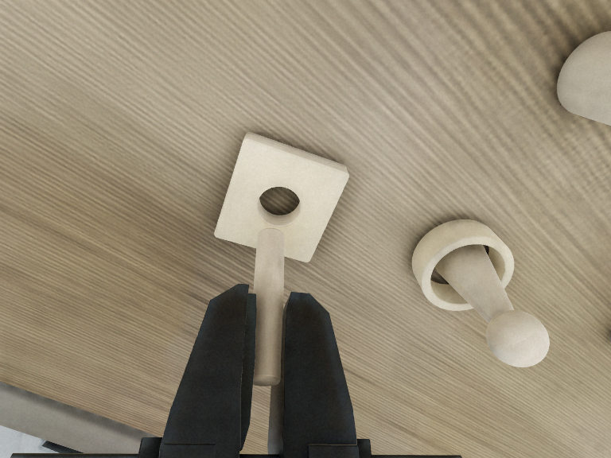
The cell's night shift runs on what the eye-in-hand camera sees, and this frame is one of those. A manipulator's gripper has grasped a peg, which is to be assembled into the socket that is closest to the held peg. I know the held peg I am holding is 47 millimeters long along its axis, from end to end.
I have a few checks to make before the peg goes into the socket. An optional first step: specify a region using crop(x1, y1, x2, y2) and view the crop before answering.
crop(140, 90, 370, 320)
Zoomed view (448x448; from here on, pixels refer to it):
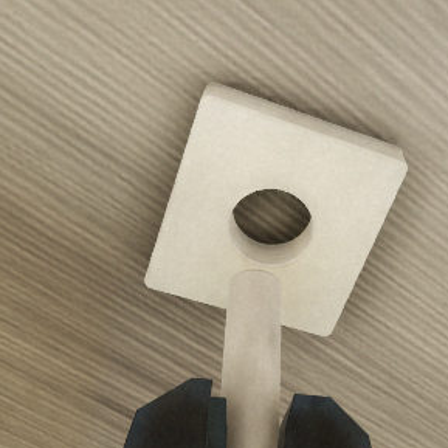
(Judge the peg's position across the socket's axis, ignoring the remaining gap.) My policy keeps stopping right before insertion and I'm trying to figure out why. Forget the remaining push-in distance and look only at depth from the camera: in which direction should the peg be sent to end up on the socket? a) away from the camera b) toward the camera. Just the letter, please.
a
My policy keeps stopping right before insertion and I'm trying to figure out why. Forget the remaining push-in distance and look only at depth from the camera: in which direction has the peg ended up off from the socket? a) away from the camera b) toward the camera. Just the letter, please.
b
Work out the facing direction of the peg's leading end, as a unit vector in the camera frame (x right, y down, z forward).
[-0.02, -0.80, 0.60]
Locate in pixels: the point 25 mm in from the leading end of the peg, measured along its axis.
(249, 418)
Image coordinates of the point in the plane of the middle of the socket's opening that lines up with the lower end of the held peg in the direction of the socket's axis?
(262, 210)
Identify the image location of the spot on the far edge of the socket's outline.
(268, 266)
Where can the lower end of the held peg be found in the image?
(255, 282)
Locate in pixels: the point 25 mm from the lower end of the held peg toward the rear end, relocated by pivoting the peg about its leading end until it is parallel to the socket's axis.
(247, 373)
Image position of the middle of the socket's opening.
(271, 229)
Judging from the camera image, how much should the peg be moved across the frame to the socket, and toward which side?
2 mm toward the right
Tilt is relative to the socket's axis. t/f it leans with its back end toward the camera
false
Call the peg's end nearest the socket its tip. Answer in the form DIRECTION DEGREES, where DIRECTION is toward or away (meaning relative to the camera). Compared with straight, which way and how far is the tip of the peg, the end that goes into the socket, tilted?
toward 24
